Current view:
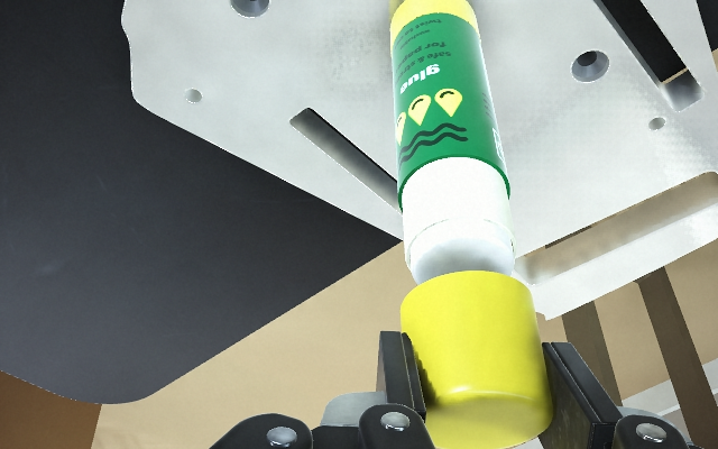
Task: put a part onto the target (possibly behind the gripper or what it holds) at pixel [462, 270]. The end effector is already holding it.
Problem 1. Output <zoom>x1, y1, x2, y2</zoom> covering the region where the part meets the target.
<zoom>300, 149, 600, 449</zoom>
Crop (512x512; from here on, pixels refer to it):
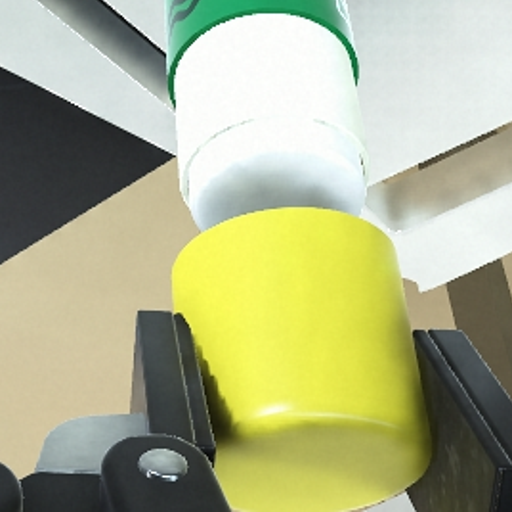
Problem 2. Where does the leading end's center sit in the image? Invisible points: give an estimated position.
(283, 270)
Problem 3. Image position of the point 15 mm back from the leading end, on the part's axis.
(295, 368)
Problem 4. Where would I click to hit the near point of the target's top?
(271, 147)
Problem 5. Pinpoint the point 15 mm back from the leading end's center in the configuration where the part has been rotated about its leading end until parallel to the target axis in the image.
(294, 363)
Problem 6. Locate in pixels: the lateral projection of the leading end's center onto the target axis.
(282, 246)
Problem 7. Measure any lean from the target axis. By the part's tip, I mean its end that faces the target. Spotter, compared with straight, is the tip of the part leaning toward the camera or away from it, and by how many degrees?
Toward the camera, 5°
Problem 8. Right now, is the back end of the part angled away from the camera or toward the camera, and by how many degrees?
Away from the camera, 5 degrees
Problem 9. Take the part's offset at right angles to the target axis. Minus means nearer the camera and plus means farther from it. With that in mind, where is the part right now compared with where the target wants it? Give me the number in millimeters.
+5.5 mm
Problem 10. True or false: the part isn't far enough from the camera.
False
